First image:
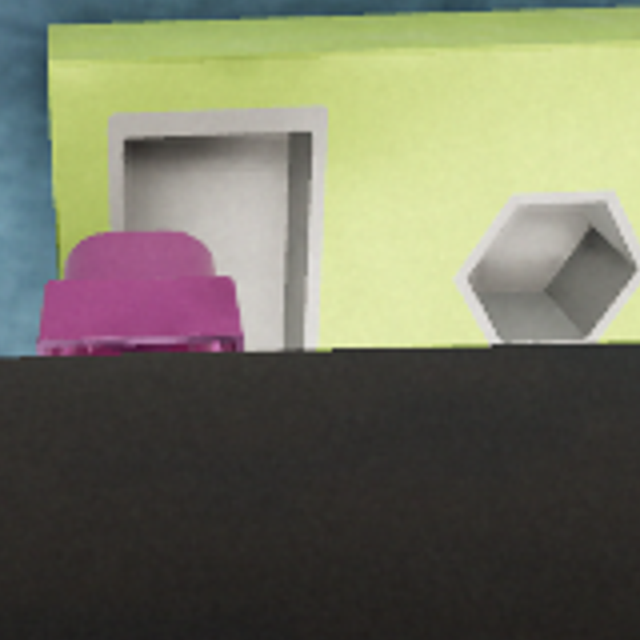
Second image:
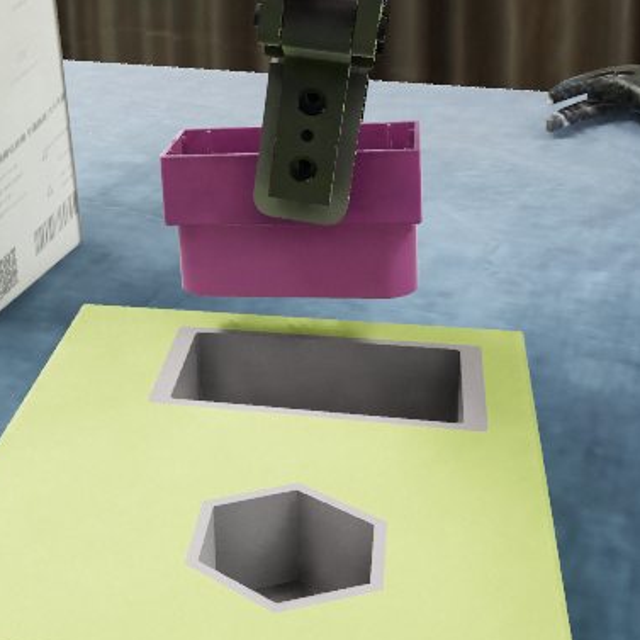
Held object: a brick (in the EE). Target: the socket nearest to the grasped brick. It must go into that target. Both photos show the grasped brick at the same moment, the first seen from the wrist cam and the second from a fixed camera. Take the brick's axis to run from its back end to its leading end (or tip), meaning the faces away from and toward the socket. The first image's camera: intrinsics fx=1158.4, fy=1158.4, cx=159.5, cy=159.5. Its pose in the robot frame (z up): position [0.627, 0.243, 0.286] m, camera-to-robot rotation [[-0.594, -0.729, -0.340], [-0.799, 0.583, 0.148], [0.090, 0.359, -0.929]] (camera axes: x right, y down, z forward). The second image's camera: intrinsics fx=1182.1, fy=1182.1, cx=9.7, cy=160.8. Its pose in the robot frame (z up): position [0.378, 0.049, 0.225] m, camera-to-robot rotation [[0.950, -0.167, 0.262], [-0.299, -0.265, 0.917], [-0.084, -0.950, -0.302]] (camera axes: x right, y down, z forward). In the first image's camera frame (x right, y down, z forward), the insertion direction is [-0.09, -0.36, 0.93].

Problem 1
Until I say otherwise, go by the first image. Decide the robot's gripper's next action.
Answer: Swing the brick's back end 4° to the right, pivoting on its leading end. Move the brick 17.6 mm to the right and 2.9 mm nearer to the camera. Then guide it straight in.
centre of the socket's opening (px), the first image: [216, 291]
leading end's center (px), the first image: [142, 368]
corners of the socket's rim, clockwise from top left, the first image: [122, 138], [313, 130], [301, 427], [128, 437]
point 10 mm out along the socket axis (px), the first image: [223, 314]
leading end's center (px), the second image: [298, 279]
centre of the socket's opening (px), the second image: [317, 373]
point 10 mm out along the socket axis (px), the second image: [317, 337]
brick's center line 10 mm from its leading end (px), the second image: [296, 242]
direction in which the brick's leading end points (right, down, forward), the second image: [0.11, 0.97, 0.23]
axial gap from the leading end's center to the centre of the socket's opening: 18.1 mm
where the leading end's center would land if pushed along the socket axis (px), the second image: [299, 341]
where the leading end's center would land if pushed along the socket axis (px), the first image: [135, 321]
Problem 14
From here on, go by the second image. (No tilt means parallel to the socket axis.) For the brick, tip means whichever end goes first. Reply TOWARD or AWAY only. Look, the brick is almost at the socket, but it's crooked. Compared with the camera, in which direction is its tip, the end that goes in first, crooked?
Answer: TOWARD
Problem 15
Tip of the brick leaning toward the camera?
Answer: Yes
